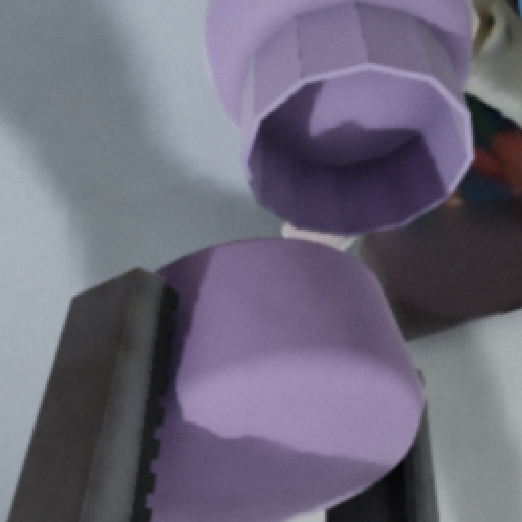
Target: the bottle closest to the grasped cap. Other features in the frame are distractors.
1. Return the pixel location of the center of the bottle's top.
(357, 160)
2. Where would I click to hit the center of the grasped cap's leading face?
(245, 333)
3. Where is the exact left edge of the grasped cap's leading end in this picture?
(103, 366)
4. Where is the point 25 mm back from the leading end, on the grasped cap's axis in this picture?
(272, 456)
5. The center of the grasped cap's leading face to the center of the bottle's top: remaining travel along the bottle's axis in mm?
31 mm
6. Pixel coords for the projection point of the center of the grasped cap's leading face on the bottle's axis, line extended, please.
(377, 277)
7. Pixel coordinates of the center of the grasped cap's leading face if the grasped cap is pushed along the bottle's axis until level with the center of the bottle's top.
(246, 217)
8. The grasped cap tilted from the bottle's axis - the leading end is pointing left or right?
Left
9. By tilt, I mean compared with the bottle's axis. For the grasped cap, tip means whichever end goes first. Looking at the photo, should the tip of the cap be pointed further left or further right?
It should be pointed further right.
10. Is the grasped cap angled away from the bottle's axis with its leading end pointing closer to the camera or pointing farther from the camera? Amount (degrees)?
Farther, 2 deg
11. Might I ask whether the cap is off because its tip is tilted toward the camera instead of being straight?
No
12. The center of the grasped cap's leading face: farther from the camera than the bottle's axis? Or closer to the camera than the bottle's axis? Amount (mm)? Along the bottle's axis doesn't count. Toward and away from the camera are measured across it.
Farther, 15 mm
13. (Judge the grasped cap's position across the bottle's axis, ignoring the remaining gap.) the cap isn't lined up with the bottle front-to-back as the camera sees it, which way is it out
back, away from the camera
